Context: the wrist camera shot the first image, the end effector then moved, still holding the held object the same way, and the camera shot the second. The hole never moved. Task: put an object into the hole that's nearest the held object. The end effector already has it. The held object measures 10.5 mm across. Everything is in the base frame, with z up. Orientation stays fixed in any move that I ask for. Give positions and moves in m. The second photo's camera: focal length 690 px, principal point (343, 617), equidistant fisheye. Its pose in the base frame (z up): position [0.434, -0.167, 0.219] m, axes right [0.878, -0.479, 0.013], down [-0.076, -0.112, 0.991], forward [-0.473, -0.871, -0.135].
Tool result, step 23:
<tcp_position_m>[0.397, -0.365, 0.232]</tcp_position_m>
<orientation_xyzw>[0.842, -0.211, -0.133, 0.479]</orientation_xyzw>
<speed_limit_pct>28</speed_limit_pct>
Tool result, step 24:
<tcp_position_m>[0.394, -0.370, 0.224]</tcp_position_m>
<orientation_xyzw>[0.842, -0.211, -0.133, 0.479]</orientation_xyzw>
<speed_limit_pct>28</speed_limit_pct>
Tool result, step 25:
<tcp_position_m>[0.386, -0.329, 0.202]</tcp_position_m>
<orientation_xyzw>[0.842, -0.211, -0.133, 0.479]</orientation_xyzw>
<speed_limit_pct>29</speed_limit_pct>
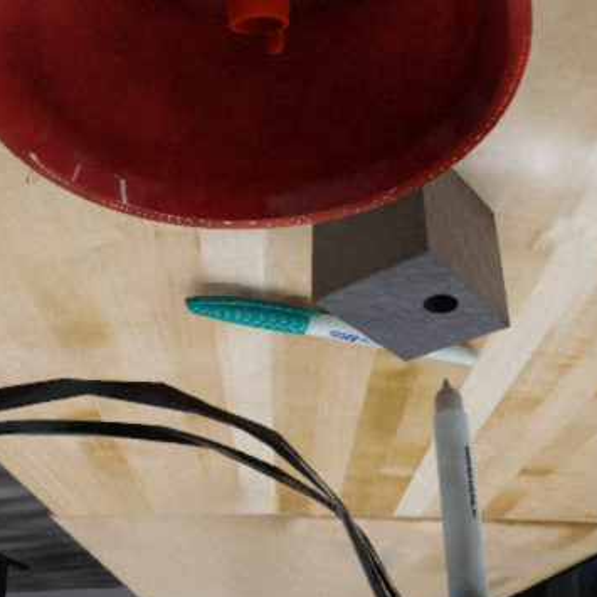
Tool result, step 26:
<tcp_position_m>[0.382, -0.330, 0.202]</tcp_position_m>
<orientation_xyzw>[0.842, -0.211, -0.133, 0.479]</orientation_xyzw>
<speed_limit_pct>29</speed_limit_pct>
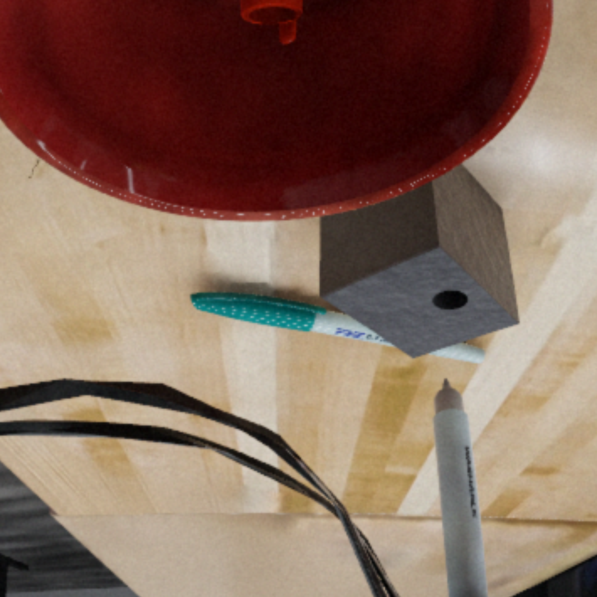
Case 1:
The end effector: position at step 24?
[0.394, -0.370, 0.224]

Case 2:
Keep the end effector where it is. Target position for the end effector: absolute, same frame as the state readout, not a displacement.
[0.382, -0.330, 0.202]
